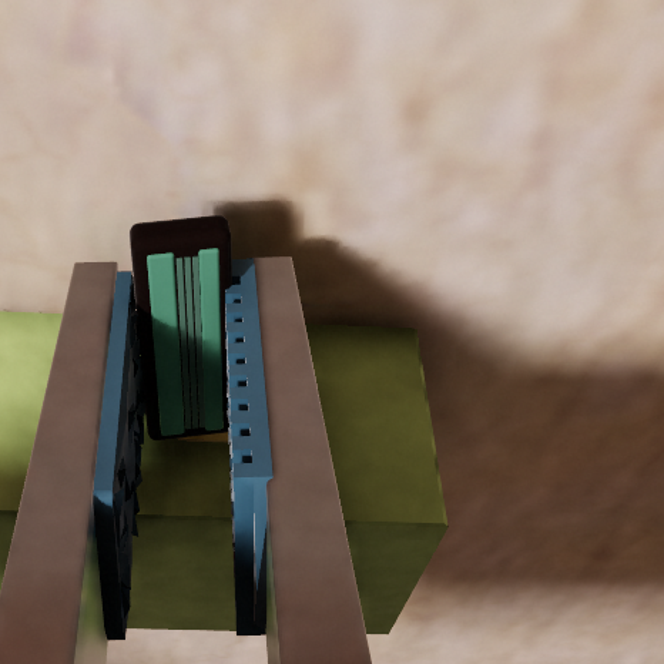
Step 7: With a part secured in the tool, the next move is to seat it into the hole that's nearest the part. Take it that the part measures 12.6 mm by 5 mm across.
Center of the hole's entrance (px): (213, 422)
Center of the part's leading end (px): (190, 427)
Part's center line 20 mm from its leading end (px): (185, 335)
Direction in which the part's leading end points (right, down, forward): [0.02, 0.77, 0.64]
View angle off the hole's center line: 30°
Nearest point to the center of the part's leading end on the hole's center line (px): (215, 410)
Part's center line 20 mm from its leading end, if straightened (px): (200, 352)
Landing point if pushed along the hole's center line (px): (188, 438)
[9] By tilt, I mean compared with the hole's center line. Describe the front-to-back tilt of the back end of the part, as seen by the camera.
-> Leaning away from the camera
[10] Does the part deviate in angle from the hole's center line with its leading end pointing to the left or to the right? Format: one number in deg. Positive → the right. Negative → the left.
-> 7
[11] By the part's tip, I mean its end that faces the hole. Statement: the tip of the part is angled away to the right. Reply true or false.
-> true
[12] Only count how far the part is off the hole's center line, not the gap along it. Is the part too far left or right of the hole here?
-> left
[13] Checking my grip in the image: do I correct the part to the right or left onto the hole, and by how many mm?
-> Right, 3.4 mm
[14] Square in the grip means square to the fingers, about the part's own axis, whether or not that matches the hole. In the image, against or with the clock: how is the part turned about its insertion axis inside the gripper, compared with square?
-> against the clock
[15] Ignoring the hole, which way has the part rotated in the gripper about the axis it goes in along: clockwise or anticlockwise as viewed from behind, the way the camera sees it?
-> anticlockwise
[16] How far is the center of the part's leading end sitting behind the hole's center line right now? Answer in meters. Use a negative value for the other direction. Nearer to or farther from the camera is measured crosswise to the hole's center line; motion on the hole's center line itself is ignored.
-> -0.0034
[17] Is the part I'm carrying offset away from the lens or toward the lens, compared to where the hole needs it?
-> It's offset toward the lens.
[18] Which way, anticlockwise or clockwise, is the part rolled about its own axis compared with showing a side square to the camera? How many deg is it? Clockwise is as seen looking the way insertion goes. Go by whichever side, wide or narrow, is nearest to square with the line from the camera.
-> 4° anticlockwise
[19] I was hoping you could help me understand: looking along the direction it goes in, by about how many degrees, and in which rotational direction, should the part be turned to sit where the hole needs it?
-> 6° clockwise
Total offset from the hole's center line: 0.0048 m
